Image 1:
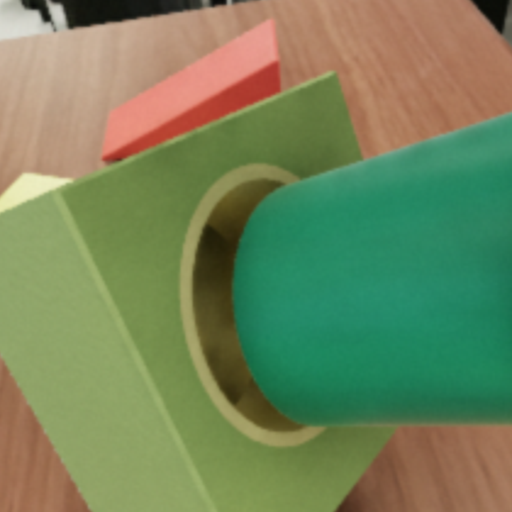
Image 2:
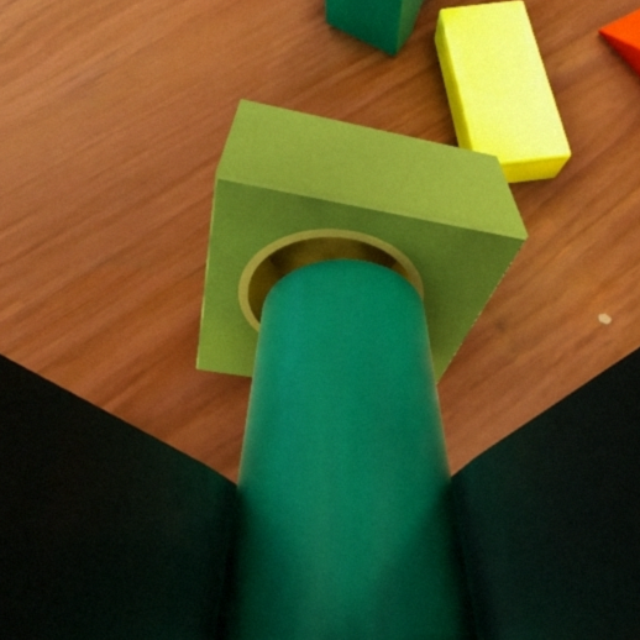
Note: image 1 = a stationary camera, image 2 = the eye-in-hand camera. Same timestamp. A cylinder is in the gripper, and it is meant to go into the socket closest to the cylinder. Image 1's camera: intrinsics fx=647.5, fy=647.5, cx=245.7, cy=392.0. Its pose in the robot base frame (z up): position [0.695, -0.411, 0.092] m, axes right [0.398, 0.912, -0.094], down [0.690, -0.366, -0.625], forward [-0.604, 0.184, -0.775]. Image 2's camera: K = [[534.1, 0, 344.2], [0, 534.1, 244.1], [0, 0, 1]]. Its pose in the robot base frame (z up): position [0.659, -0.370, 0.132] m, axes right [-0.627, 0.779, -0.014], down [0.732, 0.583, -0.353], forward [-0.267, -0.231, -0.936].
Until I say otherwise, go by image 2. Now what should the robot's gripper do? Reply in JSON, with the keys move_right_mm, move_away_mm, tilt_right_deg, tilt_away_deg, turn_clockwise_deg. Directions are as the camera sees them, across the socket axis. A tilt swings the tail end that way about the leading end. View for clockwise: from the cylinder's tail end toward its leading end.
{"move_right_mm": -2.3, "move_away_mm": -2.1, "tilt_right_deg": -1, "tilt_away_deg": -1, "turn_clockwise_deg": 0}
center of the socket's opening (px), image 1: (284, 307)
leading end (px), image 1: (310, 307)
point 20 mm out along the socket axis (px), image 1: (435, 285)
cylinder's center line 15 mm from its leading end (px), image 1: (421, 292)
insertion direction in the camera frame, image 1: [-0.73, 0.02, 0.68]
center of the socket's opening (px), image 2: (331, 300)
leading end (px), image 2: (343, 315)
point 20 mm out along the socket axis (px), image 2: (327, 394)
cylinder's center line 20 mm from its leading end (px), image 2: (343, 412)
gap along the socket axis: 1.6 mm
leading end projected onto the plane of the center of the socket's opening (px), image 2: (343, 308)
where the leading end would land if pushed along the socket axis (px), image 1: (300, 308)

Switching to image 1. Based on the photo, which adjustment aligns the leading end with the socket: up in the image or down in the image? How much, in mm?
0.5 mm up
